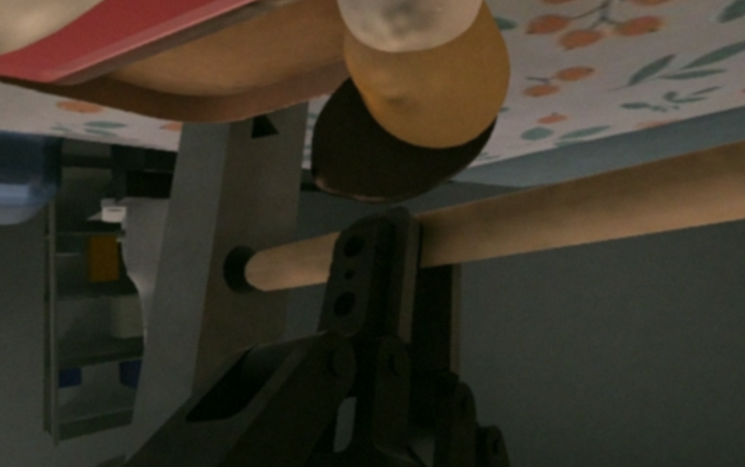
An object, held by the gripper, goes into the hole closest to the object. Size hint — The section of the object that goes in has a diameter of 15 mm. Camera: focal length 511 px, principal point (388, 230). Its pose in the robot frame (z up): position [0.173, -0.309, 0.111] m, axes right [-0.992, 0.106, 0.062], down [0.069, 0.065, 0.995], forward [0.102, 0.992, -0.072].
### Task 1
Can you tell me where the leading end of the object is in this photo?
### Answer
(255, 272)
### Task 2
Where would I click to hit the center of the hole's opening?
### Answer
(243, 270)
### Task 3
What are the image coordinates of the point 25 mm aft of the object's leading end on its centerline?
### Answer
(303, 263)
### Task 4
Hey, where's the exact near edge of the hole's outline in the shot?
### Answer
(223, 271)
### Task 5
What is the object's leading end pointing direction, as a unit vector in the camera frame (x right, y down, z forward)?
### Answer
[-0.80, 0.18, 0.58]
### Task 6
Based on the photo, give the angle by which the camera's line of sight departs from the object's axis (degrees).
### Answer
40
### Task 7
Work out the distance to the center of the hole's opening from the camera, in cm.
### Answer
20.6 cm
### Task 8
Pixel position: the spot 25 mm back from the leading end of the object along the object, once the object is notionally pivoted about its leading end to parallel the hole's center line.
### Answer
(305, 269)
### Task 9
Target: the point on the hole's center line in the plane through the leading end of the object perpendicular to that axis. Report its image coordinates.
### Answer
(264, 268)
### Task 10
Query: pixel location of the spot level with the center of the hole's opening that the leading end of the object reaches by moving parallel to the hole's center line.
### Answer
(234, 274)
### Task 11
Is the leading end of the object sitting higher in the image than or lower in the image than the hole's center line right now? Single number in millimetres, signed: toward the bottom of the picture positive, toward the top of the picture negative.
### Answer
+1.2
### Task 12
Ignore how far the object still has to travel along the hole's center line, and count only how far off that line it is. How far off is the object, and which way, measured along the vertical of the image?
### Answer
1.2 mm toward the bottom
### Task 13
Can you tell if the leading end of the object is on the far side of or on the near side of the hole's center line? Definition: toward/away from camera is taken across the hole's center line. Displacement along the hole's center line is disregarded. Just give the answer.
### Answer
near side
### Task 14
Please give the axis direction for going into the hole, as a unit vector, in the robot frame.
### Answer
[0.88, 0.48, 0.00]
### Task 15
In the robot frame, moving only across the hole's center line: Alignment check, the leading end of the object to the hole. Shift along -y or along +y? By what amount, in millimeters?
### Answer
3.7 mm +y
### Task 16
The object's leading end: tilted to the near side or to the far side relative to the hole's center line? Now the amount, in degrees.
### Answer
1° to the far side
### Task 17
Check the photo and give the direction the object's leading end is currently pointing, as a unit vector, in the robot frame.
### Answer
[0.86, 0.50, 0.08]
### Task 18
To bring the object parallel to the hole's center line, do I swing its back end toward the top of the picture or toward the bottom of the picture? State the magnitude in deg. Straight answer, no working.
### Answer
5° down
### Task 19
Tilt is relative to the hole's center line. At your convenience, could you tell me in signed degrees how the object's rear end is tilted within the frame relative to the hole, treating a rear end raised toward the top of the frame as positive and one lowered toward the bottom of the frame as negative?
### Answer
+5°
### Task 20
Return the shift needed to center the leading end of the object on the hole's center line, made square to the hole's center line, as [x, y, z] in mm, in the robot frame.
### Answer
[-2.1, 3.7, -1.3]
